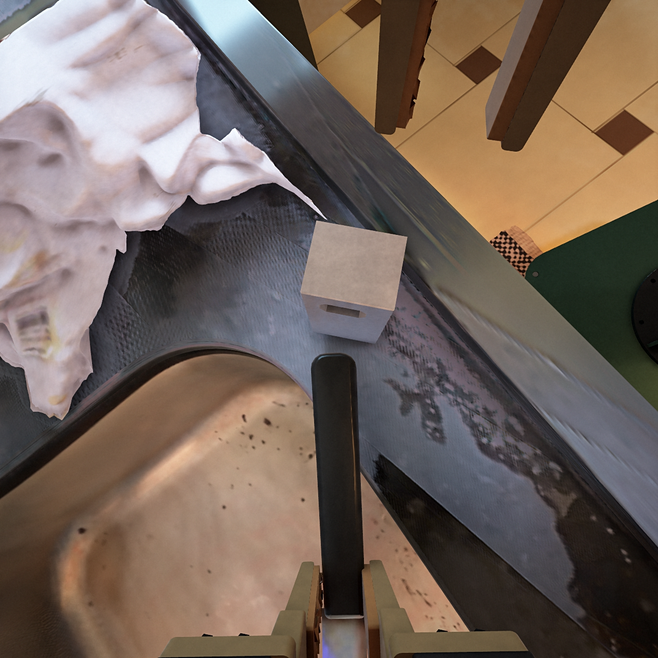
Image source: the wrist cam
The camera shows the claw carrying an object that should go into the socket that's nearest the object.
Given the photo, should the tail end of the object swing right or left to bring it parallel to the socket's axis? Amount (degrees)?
14° left

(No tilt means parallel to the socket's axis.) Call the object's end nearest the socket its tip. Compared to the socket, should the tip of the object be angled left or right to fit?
Right.

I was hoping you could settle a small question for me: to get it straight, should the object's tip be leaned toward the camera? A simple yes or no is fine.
Yes

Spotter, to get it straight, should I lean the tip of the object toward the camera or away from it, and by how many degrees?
Toward the camera, 4°

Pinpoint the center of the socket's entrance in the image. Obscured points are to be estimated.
(342,311)

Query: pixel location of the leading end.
(332,353)

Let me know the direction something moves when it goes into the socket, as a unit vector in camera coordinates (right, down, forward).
[0.20, -0.96, 0.19]

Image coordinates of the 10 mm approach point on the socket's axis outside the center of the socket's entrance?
(337,335)

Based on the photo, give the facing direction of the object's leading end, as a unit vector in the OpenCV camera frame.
[-0.04, -0.97, 0.26]

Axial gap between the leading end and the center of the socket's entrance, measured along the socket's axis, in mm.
17.7 mm

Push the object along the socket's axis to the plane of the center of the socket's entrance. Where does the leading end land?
(341,311)

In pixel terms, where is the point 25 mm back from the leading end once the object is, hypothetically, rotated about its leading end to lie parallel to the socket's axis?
(319,417)
